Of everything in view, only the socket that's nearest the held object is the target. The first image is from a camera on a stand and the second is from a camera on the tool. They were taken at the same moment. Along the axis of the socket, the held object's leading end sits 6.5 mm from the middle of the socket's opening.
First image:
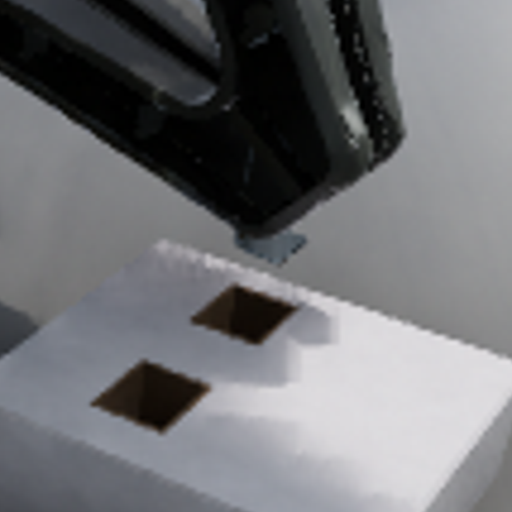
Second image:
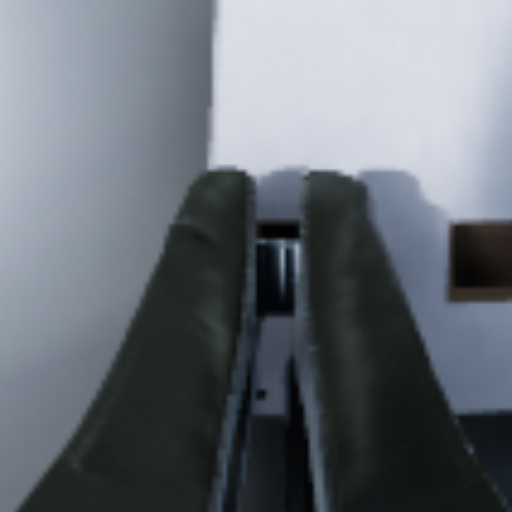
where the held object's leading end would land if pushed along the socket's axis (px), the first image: [260, 300]
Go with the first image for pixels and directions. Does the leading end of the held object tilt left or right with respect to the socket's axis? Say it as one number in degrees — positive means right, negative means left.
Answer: -5
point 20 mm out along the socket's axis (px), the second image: [329, 290]
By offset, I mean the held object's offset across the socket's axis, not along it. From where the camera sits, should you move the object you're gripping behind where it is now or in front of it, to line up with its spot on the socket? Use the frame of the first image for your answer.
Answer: In front
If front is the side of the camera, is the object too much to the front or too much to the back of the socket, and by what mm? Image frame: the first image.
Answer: Too much to the back, 3.1 mm.
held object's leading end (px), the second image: [273, 270]
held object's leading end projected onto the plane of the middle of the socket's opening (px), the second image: [268, 262]
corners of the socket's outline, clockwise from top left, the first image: [195, 320], [234, 286], [294, 307], [256, 342]
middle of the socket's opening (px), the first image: [245, 313]
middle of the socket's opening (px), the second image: [303, 263]
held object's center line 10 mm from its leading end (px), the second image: [274, 275]
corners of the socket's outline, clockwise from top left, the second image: [259, 225], [350, 227], [347, 299], [256, 298]
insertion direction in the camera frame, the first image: [-0.05, 0.76, 0.65]
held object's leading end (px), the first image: [269, 245]
